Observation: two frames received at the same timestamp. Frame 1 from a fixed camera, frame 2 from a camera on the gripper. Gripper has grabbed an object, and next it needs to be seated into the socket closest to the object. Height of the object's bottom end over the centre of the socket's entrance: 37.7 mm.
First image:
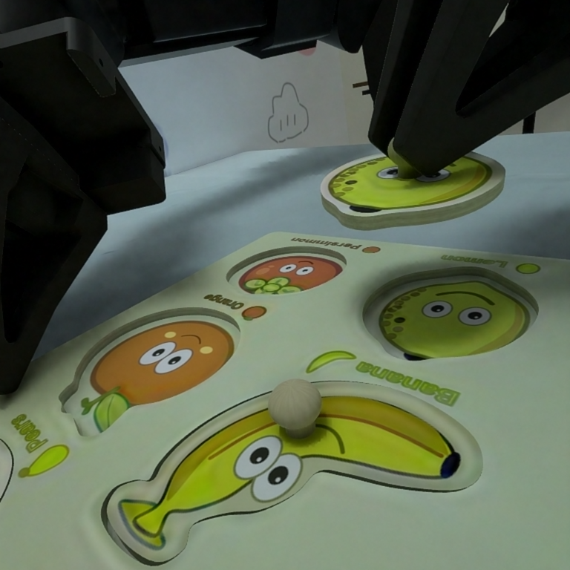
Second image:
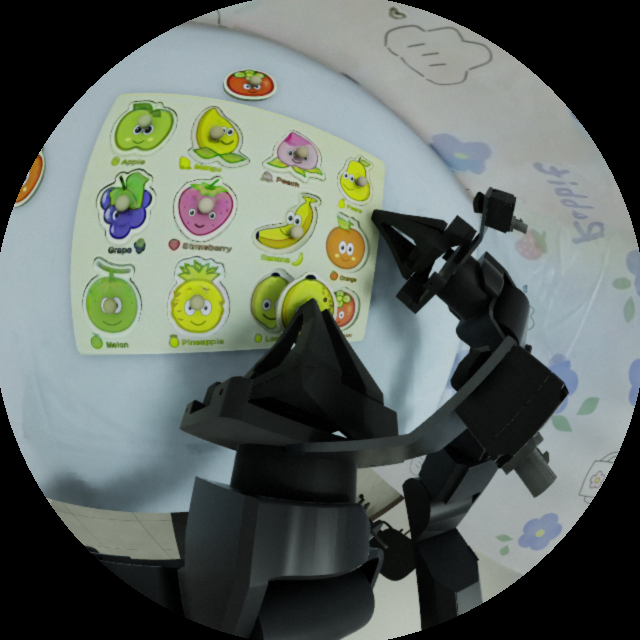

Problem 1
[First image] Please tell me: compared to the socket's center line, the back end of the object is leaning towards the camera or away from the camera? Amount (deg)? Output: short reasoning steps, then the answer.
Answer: If it were straight, the object would be seen about 75° from end-on
It's seen about 70° from end-on
Its back end leans 75 - 70 = 5° towards the camera, so its leading end points away from the camera
=> Towards, 5°
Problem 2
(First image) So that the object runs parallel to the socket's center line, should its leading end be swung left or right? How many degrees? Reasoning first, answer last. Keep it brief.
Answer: Leading end at (407, 187)
10 mm back along its center line: (407, 152)
If it were straight, that would be at (405, 152)
The difference has a component of 2.7 px right
At about 3.78 px/mm, that's 2.7 / 3.78 = 0.7 mm
Its back end leans asin(0.7 / 10) = 4° that way, so its leading end points left
=> Right, 4°
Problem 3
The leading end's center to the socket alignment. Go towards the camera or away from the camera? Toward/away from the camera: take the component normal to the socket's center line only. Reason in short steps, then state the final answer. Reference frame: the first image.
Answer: The first image: leading end at (407, 187), socket at (443, 306)
The second image: leading end at (306, 310), socket at (276, 302)
Let g be the gap along the axis, d the offset away from the first image's camera, and s the offset to the right in the first image
s ≈ -8.5 mm
In the first image it looks 34.4 mm out along the axis: 0.86 g + 0.51 d + 0.02 s = 34.4
In the second image it looks -3.3 mm across the axis (down is positive): 0.69 d + 0.72 s = -3.3
Solving: g = 37.8 mm, d = 4.1 mm
=> Towards
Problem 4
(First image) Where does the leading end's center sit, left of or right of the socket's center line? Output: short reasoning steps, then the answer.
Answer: Leading end at (407, 187), socket at (443, 306)
Gap along the axis ≈ 37.7 mm
Pushed straight in, it lands at (415, 300)
Its miss has a component of 28.0 px left
Scale that way ≈ 3.3 px/mm
Offset = 28.0 / 3.3 = 8.5 mm
=> Left
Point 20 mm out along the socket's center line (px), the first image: (441, 247)
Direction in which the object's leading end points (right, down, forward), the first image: [0.15, 0.84, 0.52]
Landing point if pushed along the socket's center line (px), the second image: (286, 302)
